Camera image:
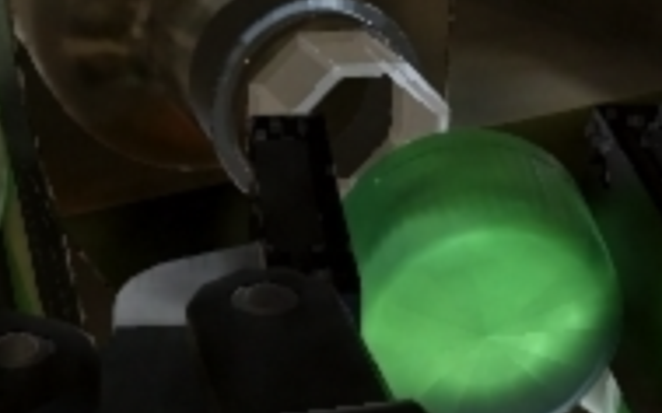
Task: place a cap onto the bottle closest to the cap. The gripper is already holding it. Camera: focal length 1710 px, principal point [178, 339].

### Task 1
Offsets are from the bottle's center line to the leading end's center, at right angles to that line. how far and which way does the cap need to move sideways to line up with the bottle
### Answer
1 mm left
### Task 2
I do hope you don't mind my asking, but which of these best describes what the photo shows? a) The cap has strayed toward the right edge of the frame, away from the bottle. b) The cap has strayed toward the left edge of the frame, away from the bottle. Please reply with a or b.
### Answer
a
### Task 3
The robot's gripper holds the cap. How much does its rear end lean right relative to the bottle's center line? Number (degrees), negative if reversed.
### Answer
-14
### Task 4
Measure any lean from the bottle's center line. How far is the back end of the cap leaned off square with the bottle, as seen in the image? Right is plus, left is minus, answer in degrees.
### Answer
-14°
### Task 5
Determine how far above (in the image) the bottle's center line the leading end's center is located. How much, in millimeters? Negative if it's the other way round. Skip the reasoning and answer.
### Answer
-2
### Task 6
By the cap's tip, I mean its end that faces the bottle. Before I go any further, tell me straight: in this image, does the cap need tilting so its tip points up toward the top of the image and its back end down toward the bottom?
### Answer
No
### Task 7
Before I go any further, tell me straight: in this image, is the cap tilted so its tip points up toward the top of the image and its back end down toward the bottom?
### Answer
Yes
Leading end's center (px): [457, 246]
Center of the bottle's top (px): [366, 148]
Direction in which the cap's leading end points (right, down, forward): [-0.02, -0.53, 0.85]
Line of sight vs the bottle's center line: 28°
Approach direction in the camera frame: [-0.26, -0.41, 0.87]
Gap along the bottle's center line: 24 mm
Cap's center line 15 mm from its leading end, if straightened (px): [524, 305]
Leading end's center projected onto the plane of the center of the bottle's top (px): [371, 168]
